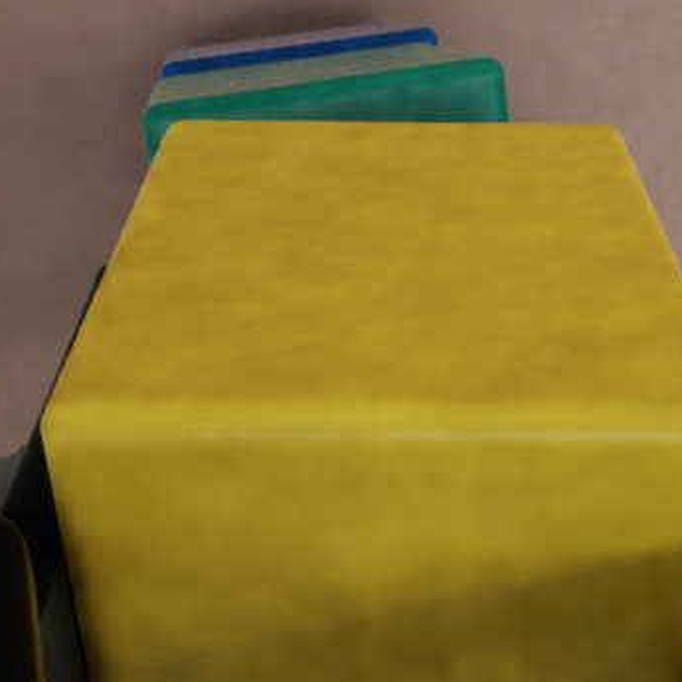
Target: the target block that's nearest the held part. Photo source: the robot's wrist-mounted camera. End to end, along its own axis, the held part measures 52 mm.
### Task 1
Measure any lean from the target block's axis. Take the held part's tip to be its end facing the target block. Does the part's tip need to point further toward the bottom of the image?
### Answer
Yes
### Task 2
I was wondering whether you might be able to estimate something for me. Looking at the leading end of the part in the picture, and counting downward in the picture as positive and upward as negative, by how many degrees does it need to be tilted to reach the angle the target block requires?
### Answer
+17.8°
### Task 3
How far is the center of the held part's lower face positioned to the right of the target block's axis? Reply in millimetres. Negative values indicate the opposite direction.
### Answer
+2.3
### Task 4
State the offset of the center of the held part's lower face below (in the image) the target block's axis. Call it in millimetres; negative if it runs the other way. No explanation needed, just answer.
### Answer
+0.5
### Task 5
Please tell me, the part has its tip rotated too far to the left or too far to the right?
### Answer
Too far to the right.
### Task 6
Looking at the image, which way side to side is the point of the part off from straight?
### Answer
Right
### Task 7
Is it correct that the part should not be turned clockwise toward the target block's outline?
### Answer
Yes
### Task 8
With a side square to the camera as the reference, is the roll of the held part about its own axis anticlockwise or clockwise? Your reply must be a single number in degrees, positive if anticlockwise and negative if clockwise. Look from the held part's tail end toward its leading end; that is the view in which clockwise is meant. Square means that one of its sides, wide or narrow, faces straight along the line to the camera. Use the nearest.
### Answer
-0.7
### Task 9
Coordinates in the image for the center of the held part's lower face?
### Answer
(393, 297)
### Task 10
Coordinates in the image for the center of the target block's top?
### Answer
(353, 260)
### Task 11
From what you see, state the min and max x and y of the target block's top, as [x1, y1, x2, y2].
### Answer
[140, 57, 539, 460]
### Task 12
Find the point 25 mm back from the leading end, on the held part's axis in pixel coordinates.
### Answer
(393, 433)
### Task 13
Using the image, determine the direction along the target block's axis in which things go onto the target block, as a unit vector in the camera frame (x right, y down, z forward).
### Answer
[-0.20, -0.20, 0.96]
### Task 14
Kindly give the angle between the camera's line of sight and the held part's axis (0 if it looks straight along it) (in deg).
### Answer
33.6
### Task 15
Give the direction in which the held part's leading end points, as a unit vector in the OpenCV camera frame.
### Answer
[-0.02, -0.49, 0.87]
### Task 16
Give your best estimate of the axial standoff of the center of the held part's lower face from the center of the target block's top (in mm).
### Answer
17.8
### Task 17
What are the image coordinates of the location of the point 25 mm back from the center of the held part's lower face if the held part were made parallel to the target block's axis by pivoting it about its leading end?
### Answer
(438, 364)
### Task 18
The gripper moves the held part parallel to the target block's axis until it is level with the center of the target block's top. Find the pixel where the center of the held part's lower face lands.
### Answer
(370, 263)
